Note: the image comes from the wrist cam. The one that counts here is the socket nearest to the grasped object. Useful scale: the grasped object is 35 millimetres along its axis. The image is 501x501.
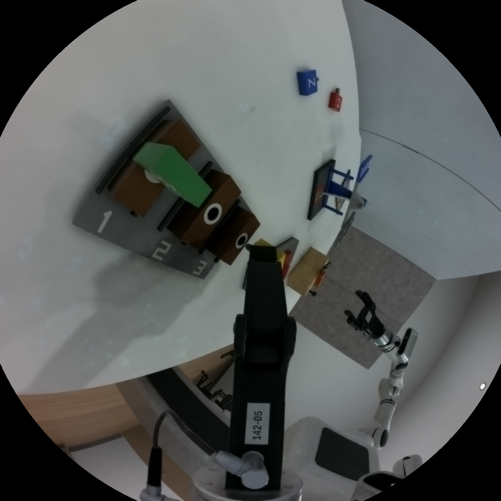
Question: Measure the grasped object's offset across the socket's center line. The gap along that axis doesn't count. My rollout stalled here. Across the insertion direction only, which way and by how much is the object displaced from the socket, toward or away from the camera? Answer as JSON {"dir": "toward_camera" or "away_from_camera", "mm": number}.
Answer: {"dir": "away_from_camera", "mm": 8.4}
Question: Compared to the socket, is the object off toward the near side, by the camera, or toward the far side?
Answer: Toward the far side, 8.4 mm.
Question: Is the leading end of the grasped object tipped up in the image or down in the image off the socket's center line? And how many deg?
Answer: Unclear from this view: somewhere between 8 deg up and 29 deg down. I'd look again from closer, or from another side.
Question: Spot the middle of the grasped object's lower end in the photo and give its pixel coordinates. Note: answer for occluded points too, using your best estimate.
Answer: x=246, y=245
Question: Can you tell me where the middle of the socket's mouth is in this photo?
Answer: x=241, y=240
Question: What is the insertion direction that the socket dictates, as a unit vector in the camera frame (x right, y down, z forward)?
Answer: [-0.74, -0.49, 0.46]
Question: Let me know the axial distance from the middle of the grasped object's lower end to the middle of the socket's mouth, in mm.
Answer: 1.7
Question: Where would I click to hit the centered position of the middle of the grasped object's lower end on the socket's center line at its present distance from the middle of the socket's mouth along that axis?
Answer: x=243, y=241
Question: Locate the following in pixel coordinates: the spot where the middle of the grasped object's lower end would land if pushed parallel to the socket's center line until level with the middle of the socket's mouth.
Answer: x=245, y=244
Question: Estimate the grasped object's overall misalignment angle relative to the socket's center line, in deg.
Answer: 1
